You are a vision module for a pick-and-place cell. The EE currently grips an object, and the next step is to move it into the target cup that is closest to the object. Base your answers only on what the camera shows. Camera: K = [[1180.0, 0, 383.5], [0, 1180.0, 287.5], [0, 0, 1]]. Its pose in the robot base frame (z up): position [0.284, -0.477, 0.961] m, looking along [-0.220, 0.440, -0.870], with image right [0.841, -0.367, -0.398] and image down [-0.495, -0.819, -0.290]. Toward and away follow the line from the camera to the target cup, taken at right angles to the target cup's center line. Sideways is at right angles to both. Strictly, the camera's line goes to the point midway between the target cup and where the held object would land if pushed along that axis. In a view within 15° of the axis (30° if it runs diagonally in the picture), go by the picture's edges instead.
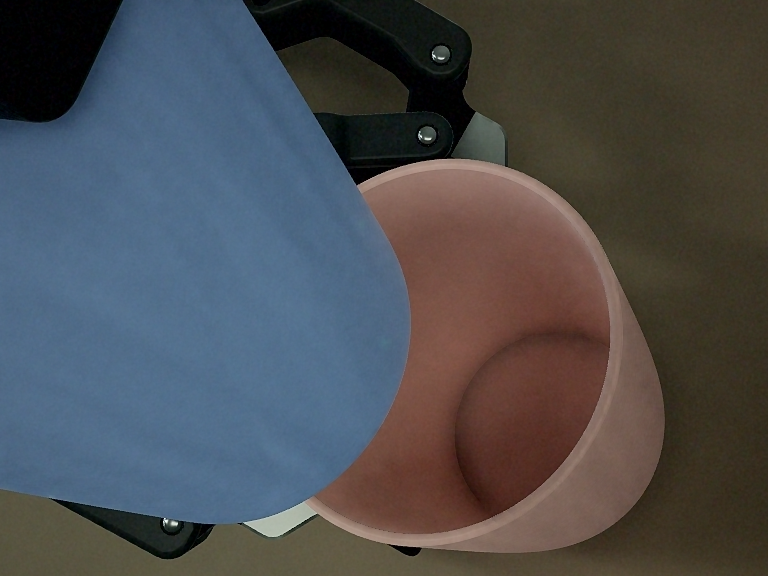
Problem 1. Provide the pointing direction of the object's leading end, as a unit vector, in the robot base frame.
[0.00, -0.16, -0.99]

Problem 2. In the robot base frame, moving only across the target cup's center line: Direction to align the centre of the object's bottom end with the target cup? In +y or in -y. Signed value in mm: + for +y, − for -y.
8.2

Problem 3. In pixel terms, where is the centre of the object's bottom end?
(264,359)

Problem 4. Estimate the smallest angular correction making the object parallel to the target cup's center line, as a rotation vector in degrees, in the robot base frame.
[9, 0, 0]

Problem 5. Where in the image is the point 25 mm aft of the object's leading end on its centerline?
(174,297)

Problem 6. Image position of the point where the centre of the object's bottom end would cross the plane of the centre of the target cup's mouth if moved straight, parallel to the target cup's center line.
(375,414)

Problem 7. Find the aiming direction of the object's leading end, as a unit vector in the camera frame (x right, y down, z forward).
[0.45, 0.42, 0.79]

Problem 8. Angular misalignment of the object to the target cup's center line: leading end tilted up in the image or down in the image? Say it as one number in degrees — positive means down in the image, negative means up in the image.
5

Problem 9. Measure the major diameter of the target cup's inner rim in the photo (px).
377

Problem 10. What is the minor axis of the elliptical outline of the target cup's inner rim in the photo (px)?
336

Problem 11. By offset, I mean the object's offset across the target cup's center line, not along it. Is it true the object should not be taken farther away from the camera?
Yes

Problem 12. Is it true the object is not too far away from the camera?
No

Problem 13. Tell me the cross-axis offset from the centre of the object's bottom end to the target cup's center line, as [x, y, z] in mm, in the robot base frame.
[14.9, 8.2, 0.0]

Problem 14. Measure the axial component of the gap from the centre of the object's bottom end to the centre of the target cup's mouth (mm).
45.5

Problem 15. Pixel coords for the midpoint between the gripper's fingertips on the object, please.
(51,24)

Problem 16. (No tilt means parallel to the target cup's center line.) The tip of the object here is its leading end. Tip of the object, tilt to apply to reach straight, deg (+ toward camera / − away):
-7°

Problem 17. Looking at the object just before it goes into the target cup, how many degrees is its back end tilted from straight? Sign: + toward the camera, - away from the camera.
-7°

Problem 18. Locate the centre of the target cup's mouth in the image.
(423,343)
